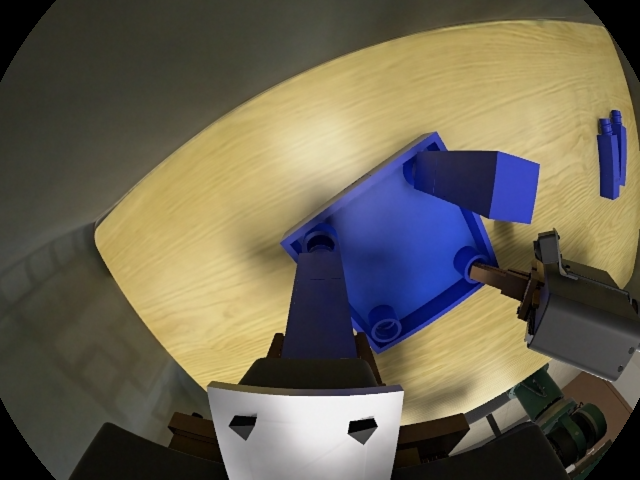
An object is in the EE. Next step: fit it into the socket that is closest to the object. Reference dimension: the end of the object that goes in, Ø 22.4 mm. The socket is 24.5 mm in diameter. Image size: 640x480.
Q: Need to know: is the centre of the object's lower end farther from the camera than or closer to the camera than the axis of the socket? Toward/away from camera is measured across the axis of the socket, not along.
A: farther
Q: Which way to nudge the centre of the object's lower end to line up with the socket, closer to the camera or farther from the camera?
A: closer
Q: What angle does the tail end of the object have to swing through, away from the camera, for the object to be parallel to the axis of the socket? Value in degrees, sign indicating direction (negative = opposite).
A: -3.8
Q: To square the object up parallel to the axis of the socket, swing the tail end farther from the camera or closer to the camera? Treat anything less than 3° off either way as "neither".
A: closer
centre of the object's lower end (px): (320, 255)
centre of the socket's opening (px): (320, 248)
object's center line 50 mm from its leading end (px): (321, 289)
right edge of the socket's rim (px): (335, 249)
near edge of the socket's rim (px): (321, 234)
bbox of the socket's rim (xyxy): [306, 234, 335, 262]
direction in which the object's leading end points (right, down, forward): [0.00, -0.38, 0.92]
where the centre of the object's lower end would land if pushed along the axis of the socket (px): (320, 254)
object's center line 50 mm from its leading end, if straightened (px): (319, 285)
